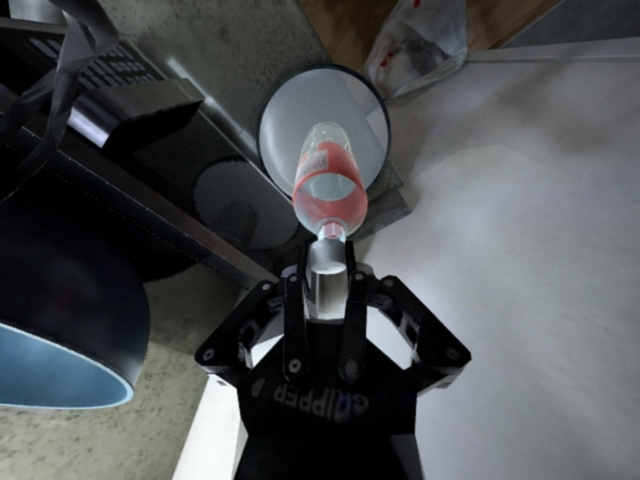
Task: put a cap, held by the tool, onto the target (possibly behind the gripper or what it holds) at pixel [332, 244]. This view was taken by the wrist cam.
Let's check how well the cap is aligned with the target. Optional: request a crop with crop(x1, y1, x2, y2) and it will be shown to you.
crop(290, 190, 390, 290)
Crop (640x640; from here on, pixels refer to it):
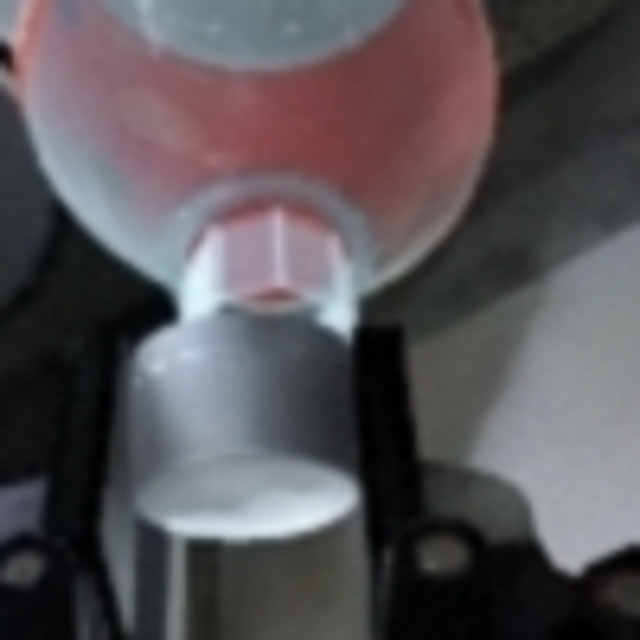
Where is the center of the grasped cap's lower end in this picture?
[242, 364]
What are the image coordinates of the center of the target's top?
[271, 351]
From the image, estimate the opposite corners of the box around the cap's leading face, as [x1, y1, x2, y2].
[129, 309, 356, 412]
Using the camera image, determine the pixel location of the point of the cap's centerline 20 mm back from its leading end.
[248, 502]
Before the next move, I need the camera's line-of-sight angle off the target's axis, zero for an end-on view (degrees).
42°
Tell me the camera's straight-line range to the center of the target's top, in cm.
19.0 cm
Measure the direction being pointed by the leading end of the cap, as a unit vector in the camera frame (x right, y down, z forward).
[-0.02, -0.88, 0.48]
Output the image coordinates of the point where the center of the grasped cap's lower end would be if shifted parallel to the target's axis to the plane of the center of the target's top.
[242, 336]
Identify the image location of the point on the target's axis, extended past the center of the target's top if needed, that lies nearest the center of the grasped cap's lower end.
[272, 379]
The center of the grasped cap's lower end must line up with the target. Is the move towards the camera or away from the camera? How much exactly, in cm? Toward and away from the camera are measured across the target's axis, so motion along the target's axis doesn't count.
Away, 0.30 cm
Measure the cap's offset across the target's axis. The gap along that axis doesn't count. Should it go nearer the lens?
No
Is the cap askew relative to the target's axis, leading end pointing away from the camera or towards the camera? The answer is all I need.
Towards
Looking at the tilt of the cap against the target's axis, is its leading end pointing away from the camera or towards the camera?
Towards
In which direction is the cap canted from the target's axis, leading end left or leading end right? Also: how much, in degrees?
Left, 1°
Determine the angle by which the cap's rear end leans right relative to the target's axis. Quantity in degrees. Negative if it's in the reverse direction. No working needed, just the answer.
1
